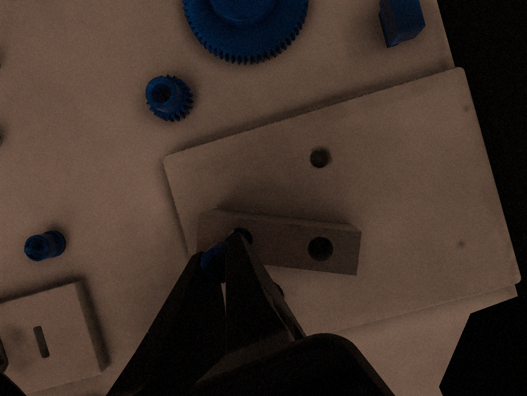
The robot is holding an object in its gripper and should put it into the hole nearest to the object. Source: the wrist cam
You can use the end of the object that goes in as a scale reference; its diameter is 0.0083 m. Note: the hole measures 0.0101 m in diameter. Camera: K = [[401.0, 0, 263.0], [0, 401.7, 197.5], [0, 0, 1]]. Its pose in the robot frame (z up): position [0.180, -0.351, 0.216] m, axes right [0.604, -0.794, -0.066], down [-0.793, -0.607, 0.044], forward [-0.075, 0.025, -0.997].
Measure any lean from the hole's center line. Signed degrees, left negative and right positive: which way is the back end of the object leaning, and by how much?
-7°
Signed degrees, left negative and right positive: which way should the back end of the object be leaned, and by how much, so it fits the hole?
+7°
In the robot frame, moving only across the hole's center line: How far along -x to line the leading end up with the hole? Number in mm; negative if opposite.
-0.6
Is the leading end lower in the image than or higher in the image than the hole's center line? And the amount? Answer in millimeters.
0.3 mm lower
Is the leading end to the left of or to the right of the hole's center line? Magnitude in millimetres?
0.6 mm left
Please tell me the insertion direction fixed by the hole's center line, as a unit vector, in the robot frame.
[0.00, 0.00, -1.00]
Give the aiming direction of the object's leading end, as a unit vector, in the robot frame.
[0.20, -0.01, -0.98]
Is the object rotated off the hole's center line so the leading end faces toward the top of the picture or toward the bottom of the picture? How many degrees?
9° up
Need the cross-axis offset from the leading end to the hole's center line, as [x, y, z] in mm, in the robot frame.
[0.6, -0.3, 0.0]
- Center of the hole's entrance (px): [240, 239]
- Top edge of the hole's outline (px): [240, 227]
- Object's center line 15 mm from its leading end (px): [228, 253]
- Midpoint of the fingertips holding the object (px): [223, 252]
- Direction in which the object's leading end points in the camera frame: [0.19, -0.19, 0.96]
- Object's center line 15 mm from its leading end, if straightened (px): [233, 247]
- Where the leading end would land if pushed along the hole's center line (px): [238, 240]
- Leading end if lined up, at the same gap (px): [239, 240]
